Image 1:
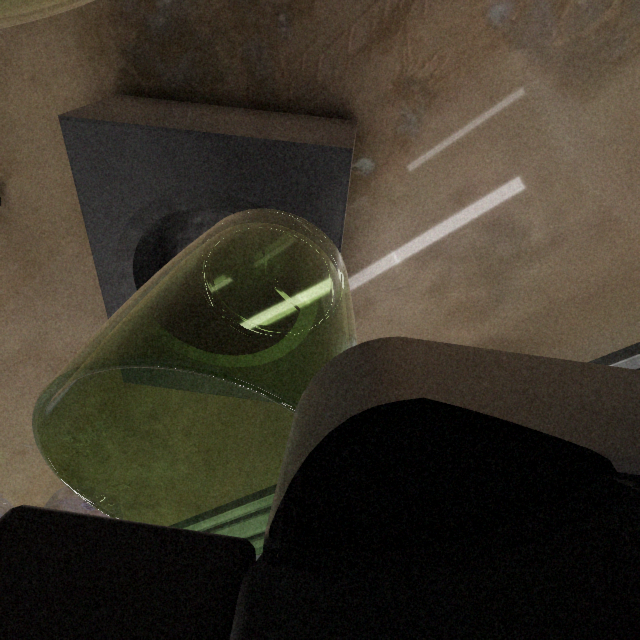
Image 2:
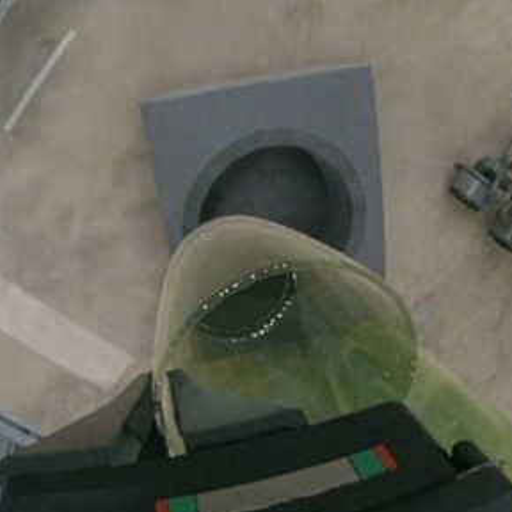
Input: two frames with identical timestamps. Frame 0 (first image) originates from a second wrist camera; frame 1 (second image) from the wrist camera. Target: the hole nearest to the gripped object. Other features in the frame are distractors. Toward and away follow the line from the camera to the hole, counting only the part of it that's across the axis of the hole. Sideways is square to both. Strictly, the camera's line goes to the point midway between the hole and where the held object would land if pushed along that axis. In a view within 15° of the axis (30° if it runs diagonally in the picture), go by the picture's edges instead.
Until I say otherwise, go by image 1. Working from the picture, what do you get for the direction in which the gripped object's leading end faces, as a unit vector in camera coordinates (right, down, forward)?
[0.13, -0.62, 0.77]
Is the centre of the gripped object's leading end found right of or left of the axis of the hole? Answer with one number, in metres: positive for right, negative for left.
0.0192
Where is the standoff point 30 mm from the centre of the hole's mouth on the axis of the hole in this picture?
(195, 329)
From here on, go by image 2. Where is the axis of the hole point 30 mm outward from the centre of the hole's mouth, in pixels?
(299, 247)
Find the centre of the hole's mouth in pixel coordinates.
(279, 225)
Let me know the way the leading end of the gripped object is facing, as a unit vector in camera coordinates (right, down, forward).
[-0.17, -0.23, 0.96]
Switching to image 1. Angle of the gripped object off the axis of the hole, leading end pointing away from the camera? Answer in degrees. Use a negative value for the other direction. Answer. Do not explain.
-3.4
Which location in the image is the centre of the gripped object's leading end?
(273, 278)
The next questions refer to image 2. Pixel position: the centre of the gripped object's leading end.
(233, 280)
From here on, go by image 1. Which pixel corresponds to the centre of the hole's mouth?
(217, 289)
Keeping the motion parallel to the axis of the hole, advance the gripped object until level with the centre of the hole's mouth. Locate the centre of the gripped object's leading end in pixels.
(278, 264)
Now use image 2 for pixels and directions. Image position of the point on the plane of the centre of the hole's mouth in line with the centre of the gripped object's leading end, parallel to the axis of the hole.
(228, 270)
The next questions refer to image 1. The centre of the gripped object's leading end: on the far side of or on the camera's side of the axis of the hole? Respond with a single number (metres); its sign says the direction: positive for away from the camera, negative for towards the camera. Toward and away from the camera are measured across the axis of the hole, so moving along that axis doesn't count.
-0.0261
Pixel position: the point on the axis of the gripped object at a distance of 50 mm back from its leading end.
(239, 363)
